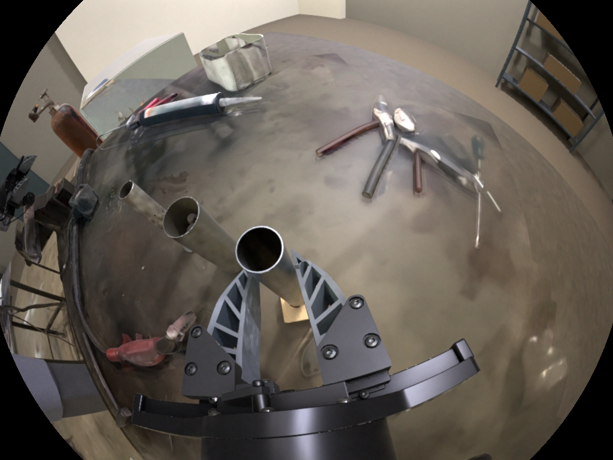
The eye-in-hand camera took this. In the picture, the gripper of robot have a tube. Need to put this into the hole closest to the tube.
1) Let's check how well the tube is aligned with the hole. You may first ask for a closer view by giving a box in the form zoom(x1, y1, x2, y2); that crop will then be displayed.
zoom(260, 250, 360, 350)
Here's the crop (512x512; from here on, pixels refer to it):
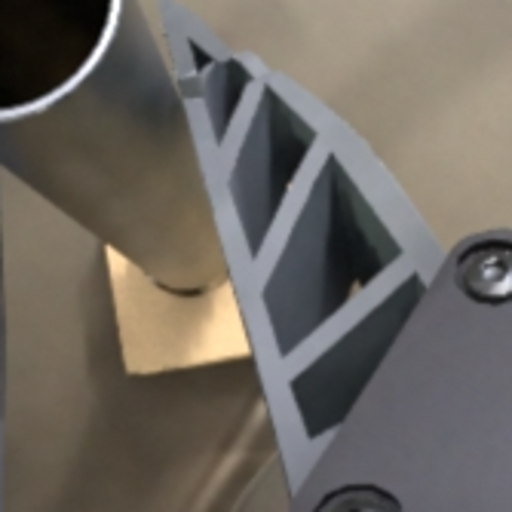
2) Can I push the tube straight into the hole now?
Yes. It's lined up and straight, so guide it straight in.
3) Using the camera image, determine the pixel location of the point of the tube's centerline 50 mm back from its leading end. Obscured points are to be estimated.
(155, 202)
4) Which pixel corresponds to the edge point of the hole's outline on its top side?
(189, 186)
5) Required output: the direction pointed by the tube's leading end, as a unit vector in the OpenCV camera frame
[0.06, 0.42, 0.91]
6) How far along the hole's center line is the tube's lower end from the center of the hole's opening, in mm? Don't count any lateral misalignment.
Hard to tell from nearly end-on: probably 0 to 20 mm. A look from the side would help.
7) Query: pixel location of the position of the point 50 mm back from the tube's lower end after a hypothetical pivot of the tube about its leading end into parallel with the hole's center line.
(149, 209)
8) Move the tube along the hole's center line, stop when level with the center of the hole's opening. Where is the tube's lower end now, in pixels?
(187, 241)
